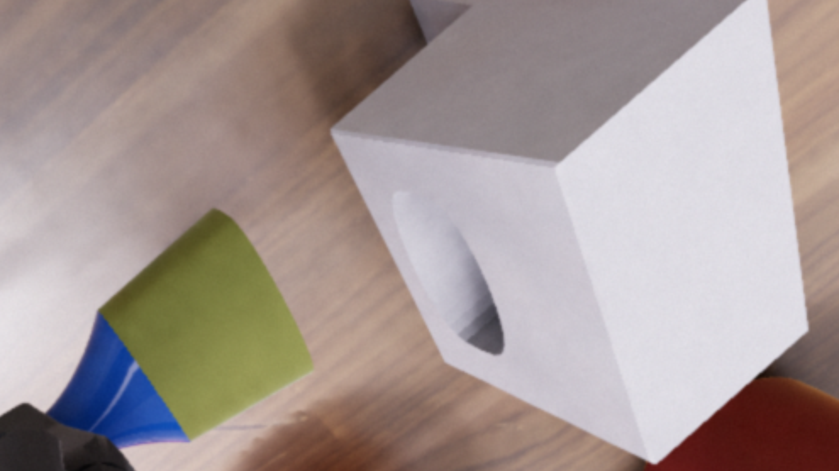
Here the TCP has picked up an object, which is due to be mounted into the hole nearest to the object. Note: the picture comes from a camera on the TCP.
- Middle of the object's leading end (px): (264,293)
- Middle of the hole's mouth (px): (449,277)
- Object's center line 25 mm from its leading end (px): (187,350)
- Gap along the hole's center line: 37 mm
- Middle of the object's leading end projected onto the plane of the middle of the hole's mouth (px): (369,202)
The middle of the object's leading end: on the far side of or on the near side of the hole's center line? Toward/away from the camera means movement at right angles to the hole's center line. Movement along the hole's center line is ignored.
Far side
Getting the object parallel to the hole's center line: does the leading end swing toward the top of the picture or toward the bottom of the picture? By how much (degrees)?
5° up
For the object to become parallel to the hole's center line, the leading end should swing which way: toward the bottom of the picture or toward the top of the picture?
Up
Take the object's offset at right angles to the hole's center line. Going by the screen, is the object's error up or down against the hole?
The error is up on the screen.
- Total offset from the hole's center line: 28 mm
